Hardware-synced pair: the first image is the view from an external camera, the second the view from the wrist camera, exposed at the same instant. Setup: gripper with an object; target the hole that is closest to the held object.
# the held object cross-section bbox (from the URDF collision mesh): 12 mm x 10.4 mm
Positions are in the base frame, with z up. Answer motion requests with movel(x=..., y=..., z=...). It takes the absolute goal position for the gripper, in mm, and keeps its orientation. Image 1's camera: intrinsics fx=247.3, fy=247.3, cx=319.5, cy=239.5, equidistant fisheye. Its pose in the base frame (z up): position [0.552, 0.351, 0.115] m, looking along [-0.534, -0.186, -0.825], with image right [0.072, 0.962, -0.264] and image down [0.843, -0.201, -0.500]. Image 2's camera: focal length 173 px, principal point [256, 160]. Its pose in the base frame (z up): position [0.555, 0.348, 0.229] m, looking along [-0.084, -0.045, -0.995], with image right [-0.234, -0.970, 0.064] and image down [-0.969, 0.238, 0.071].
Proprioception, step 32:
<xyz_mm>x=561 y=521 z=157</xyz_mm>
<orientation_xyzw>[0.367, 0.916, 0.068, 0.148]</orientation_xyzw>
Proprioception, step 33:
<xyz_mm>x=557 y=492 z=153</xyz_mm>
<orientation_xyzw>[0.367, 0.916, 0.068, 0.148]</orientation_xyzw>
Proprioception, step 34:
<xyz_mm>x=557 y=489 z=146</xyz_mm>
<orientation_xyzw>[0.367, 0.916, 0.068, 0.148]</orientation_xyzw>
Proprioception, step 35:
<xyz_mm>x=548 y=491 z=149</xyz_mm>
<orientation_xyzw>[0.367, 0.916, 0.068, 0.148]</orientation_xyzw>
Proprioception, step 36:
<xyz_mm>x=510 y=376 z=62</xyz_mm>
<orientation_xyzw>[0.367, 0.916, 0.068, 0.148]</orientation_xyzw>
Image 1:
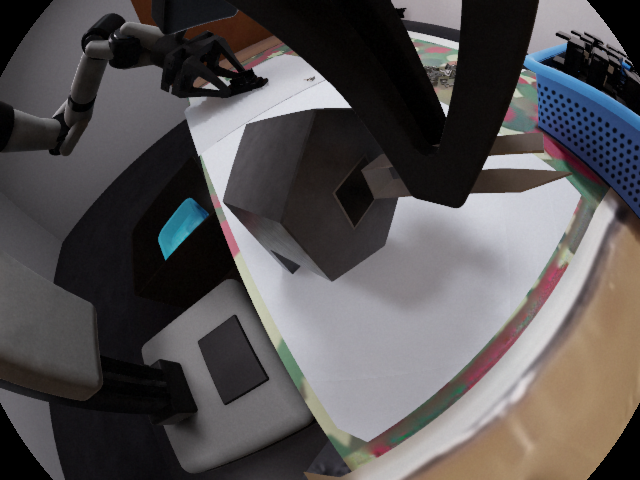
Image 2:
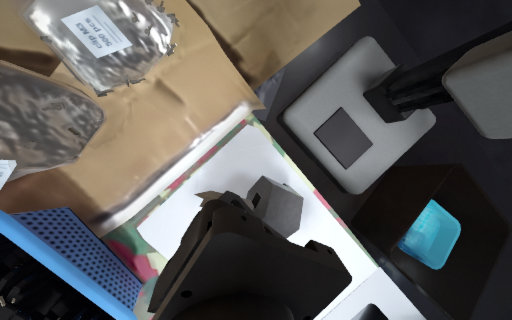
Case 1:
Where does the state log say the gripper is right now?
x=510 y=376 z=62
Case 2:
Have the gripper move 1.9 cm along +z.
movel(x=510, y=376, z=81)
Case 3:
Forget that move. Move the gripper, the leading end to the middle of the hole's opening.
movel(x=514, y=369, z=61)
